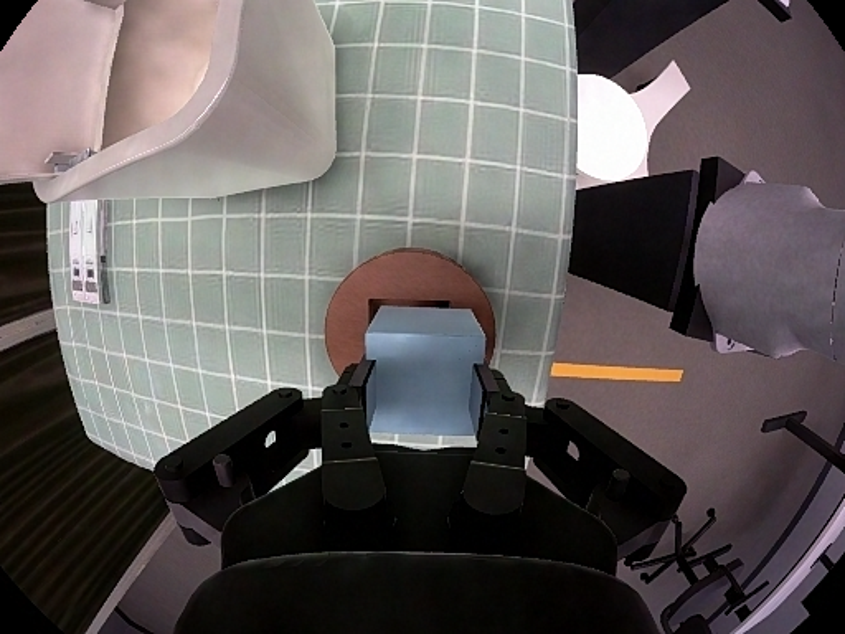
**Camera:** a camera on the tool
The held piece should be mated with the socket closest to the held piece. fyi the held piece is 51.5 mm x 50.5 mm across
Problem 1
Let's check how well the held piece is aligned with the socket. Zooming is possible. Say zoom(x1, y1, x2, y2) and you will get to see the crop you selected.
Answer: zoom(340, 190, 530, 380)
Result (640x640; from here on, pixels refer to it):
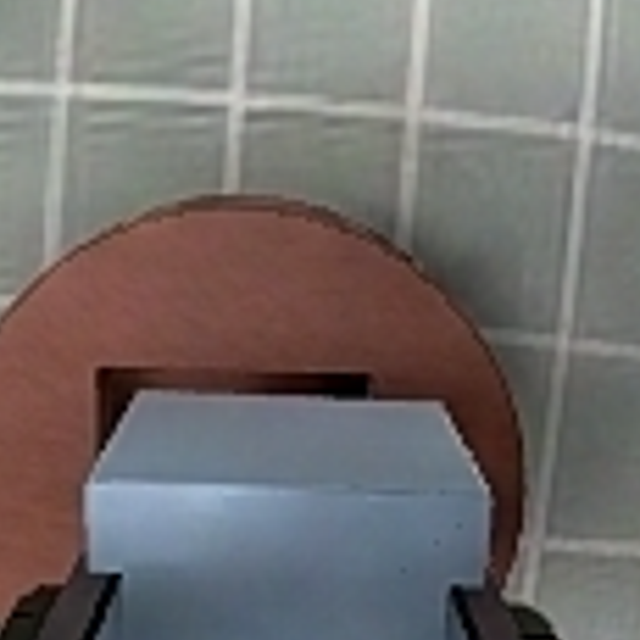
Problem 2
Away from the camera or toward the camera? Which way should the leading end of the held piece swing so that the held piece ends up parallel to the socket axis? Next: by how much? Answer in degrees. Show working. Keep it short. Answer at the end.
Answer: If it were straight, the held piece would be seen about 20° from end-on
It's seen about 20° from end-on
Its rear end leans 20 - 20 = 0°
So: 0°
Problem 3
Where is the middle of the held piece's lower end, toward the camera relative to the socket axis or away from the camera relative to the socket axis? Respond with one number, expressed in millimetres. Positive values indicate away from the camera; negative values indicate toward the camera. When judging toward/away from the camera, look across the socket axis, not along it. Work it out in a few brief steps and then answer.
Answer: Leading end at [283, 537], socket at [233, 502]
Gap along the axis ≈ 34.7 mm
Pushed straight in, it lands at [283, 478]
Its miss has a component of 27.2 px toward the camera
Scale that way ≈ 4.71 px/mm
Offset = 27.2 / 4.71 = 5.8 mm
So: -5.8
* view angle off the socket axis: 19°
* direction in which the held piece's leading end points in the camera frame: [0.01, -0.25, 0.97]
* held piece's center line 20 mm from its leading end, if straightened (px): [283, 581]
